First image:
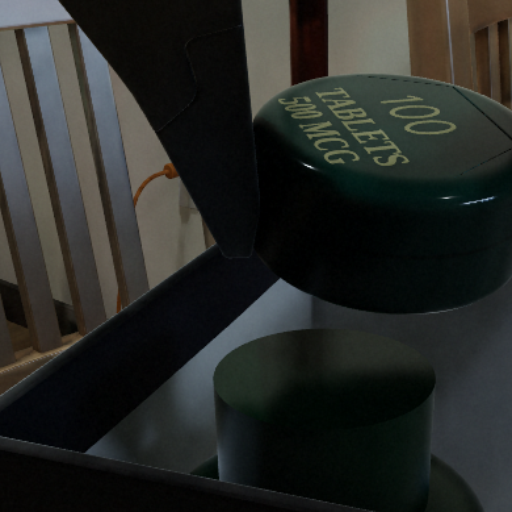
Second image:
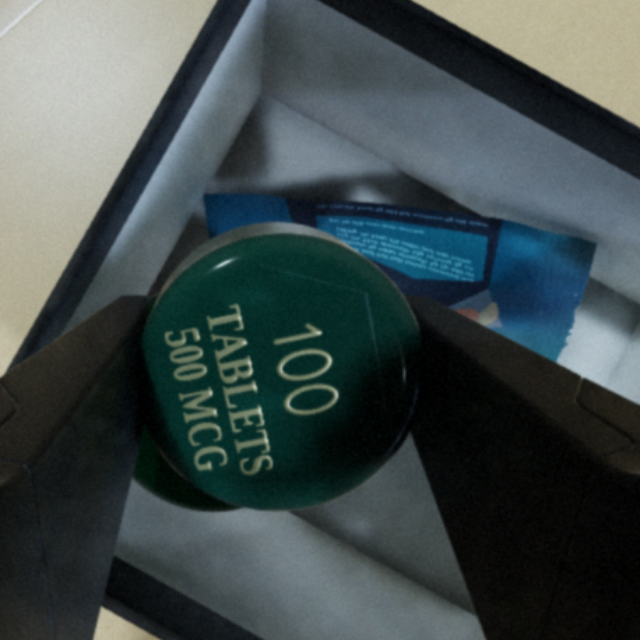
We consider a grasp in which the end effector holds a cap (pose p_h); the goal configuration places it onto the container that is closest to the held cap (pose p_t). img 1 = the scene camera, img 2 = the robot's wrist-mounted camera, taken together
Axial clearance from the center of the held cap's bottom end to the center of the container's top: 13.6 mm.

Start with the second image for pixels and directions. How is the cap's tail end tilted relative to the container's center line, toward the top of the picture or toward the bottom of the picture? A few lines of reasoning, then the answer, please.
Leading end at (273, 344)
10 mm back along its center line: (278, 363)
If it were straight, that would be at (275, 350)
The difference has a component of 13.3 px toward the bottom of the picture
At about 6.87 px/mm, that's 13.3 / 6.87 = 1.9 mm
Its tail end leans asin(1.9 / 10) = 11° that way, so its leading end points toward the top of the picture
So: down
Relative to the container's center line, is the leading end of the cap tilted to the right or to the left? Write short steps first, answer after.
Leading end at (273, 344)
10 mm back along its center line: (278, 363)
If it were straight, that would be at (275, 350)
The difference has a component of 2.8 px to the right
At about 6.87 px/mm, that's 2.8 / 6.87 = 0.4 mm
Its tail end leans asin(0.4 / 10) = 2° that way, so its leading end points to the left
So: left
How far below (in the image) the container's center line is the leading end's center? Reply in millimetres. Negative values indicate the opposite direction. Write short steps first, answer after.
Leading end at (273, 344), container at (207, 419)
Gap along the axis ≈ 13.6 mm
Pushed straight on, it lands at (270, 336)
Its miss has a component of 82.8 px toward the top of the picture
Scale that way ≈ 5.59 px/mm
Offset = 82.8 / 5.59 = 14.8 mm
So: -14.8
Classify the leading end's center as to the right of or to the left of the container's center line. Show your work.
Leading end at (273, 344), container at (207, 419)
Gap along the axis ≈ 13.6 mm
Pushed straight on, it lands at (270, 336)
Its miss has a component of 63.7 px to the right
Scale that way ≈ 5.59 px/mm
Offset = 63.7 / 5.59 = 11.4 mm
So: right
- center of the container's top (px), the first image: (324, 374)
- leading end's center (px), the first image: (384, 240)
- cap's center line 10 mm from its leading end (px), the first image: (392, 178)
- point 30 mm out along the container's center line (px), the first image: (324, 158)
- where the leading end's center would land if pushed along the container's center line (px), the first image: (381, 325)
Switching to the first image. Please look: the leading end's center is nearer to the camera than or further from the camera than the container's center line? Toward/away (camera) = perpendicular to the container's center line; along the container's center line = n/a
further
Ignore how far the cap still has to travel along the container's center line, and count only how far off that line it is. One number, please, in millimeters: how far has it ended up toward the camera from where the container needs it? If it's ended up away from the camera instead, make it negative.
-16.8 mm
